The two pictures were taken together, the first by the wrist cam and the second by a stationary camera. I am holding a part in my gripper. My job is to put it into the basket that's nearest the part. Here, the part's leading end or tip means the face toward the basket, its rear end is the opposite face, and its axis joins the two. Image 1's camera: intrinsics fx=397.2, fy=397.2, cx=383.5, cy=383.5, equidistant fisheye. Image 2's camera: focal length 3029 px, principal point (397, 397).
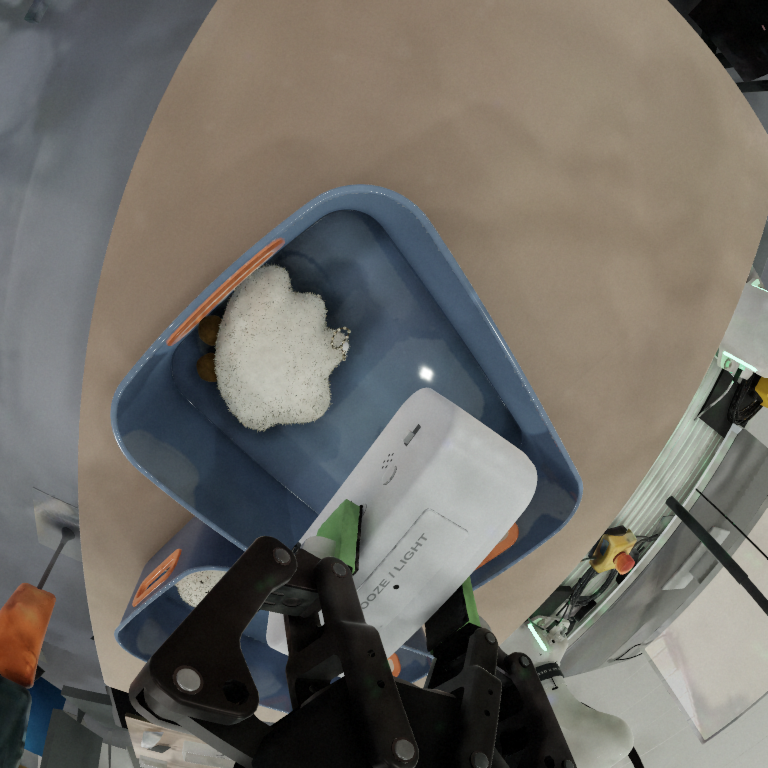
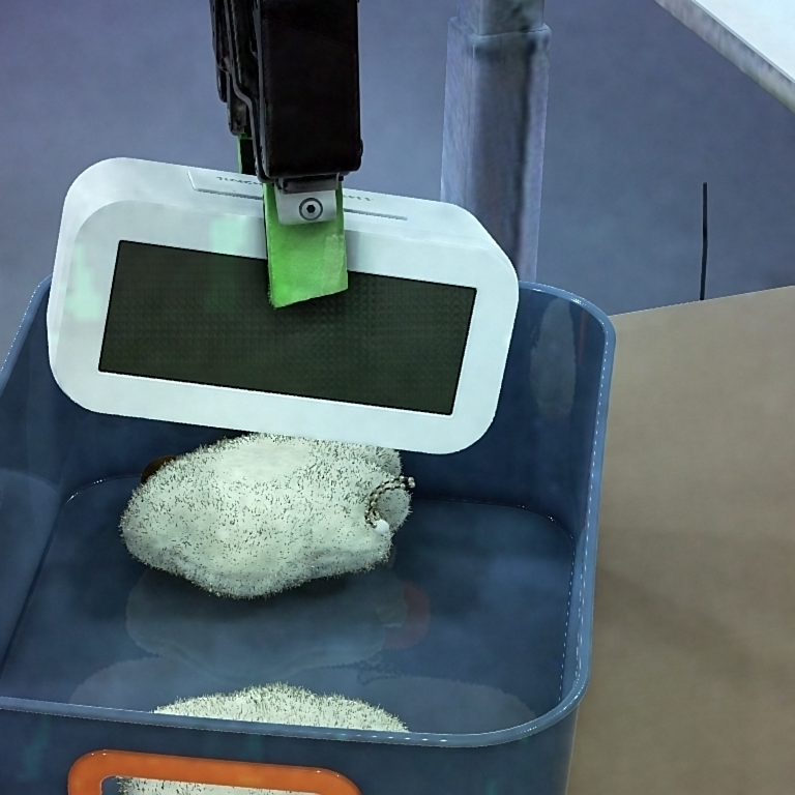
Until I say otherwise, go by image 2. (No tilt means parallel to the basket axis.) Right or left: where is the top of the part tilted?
right
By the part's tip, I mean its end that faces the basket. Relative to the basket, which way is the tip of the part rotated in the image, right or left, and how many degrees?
Left, 9 degrees
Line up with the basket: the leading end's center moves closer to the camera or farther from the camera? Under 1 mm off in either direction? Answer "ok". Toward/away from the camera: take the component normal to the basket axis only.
closer
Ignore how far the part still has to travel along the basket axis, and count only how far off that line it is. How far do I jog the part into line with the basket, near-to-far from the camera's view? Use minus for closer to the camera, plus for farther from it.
-3.8 mm
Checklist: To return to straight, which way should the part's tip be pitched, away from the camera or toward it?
The tip should be pitched 11° away from the camera.
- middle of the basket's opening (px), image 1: (383, 479)
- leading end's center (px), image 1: (375, 507)
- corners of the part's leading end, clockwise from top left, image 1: (407, 396), (472, 444), (349, 594), (282, 560)
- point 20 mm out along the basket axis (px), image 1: (390, 501)
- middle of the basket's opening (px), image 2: (282, 476)
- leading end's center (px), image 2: (259, 413)
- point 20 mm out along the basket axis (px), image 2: (283, 420)
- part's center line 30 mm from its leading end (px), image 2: (276, 321)
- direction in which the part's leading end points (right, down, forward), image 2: [-0.18, 0.94, 0.29]
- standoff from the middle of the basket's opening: 20.3 mm
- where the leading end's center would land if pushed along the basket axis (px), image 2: (258, 470)
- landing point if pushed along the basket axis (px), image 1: (369, 484)
